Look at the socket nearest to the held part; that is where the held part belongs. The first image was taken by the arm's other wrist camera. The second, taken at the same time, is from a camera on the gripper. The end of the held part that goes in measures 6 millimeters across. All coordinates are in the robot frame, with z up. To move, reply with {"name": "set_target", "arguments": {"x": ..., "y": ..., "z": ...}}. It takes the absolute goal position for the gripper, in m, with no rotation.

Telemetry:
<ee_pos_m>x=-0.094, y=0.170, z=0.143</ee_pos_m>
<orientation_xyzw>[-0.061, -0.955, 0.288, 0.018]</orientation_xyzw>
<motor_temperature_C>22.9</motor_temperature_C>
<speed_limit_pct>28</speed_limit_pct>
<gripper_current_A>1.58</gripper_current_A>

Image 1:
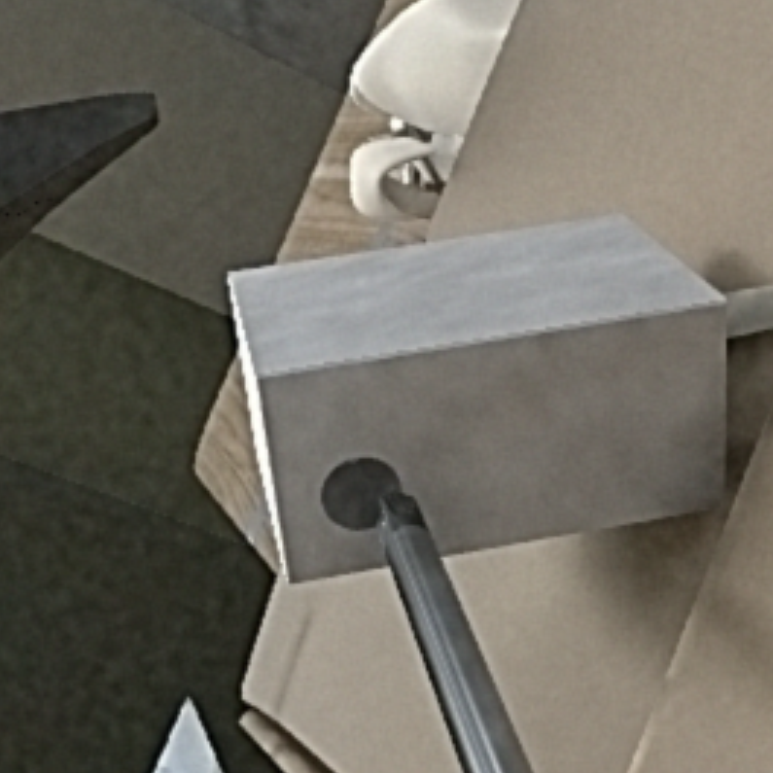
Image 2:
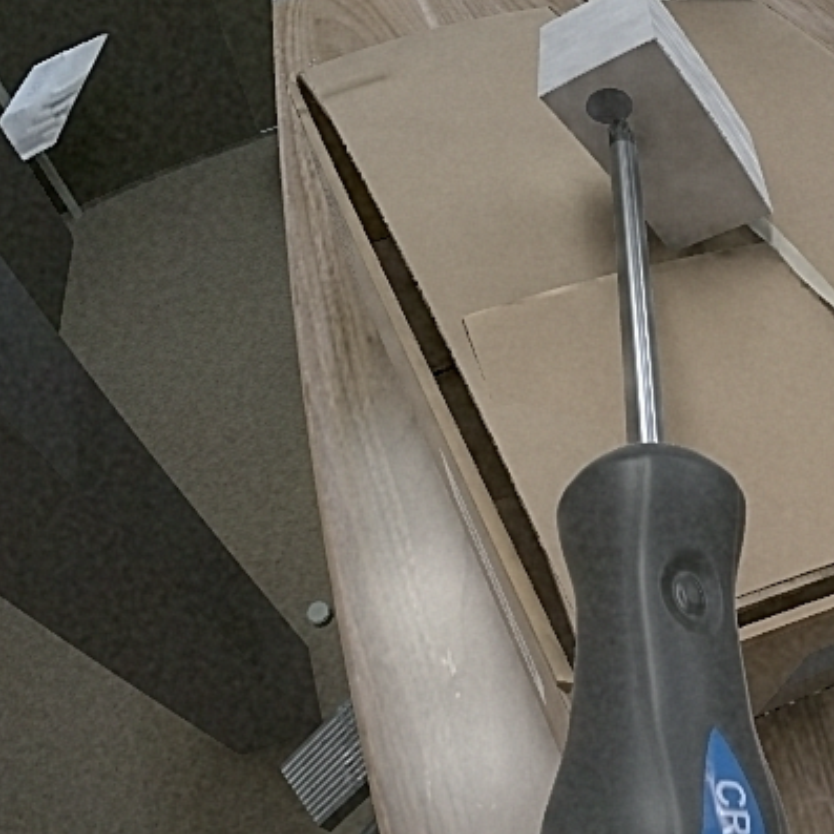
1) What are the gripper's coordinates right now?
x=-0.094, y=0.170, z=0.143
